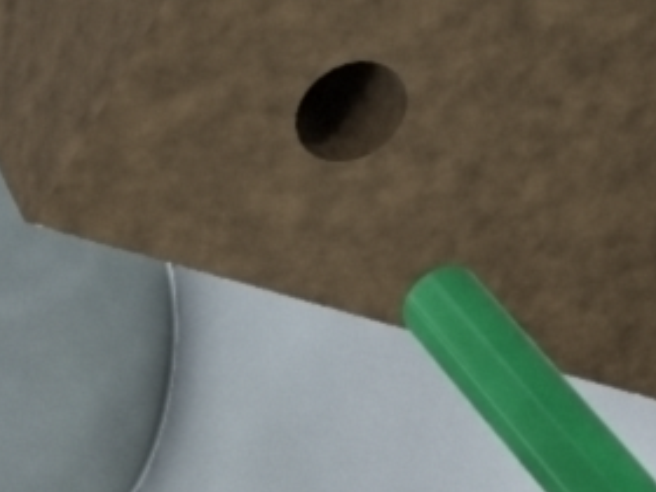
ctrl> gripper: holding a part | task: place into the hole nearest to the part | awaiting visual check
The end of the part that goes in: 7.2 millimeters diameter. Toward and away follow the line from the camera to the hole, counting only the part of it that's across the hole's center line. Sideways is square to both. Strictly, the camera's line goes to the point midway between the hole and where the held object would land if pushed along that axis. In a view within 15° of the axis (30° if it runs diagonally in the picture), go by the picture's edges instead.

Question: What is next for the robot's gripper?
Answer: Tilt the part's back end 5.0° to the left, pivoting on its leading end. Shift the part 0.3 cm to the right and 0.4 cm away from the viewer. Then guide it straight in.
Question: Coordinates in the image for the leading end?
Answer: (440, 301)
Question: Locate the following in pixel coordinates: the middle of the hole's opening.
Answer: (351, 112)
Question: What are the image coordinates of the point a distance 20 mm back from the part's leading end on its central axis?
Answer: (558, 438)
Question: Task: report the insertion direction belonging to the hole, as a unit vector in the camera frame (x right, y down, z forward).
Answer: [-0.47, -0.60, 0.65]
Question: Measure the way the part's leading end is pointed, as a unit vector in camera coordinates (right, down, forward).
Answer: [-0.55, -0.56, 0.62]
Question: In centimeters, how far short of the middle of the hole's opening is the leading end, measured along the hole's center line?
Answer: 3.2 cm
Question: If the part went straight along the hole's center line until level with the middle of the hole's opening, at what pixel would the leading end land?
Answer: (307, 102)
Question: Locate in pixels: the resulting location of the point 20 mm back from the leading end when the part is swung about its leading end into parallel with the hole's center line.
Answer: (538, 447)
